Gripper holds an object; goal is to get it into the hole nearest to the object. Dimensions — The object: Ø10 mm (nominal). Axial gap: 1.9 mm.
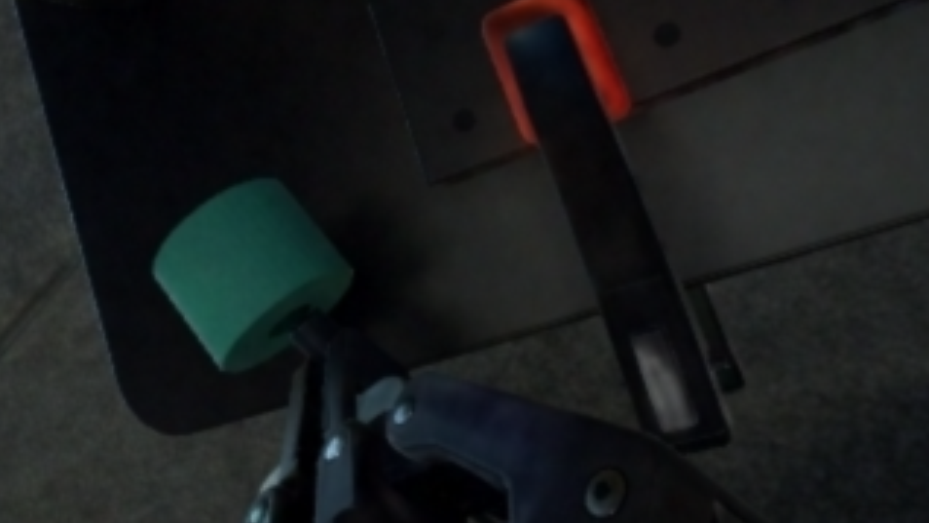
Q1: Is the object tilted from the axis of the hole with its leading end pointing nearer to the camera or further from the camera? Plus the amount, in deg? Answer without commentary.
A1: 16.4 degrees nearer
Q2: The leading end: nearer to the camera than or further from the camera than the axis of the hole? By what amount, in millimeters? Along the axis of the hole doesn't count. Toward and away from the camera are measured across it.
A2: Hard to tell from this view: somewhere between 5 mm nearer and 7 mm further. I'd look again from closer, or from another side.
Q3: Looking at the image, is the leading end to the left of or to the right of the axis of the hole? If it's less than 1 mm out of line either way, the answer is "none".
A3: Right
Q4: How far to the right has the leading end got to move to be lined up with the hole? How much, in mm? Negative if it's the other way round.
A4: -2
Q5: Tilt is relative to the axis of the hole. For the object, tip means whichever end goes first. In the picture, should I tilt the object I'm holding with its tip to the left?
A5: No
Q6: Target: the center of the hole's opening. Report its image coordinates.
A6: x=289, y=321
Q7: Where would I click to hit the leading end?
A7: x=302, y=321
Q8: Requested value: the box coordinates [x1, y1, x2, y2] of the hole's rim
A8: [268, 303, 310, 337]
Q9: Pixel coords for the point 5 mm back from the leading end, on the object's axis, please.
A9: x=317, y=336
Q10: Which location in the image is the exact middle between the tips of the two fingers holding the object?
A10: x=352, y=371
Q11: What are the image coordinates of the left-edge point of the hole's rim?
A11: x=269, y=337
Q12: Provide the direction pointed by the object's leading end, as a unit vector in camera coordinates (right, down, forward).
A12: [-0.71, -0.70, 0.00]
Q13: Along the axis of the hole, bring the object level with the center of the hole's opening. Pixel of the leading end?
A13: x=298, y=315
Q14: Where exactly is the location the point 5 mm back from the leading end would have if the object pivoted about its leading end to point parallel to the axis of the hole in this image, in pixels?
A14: x=315, y=337
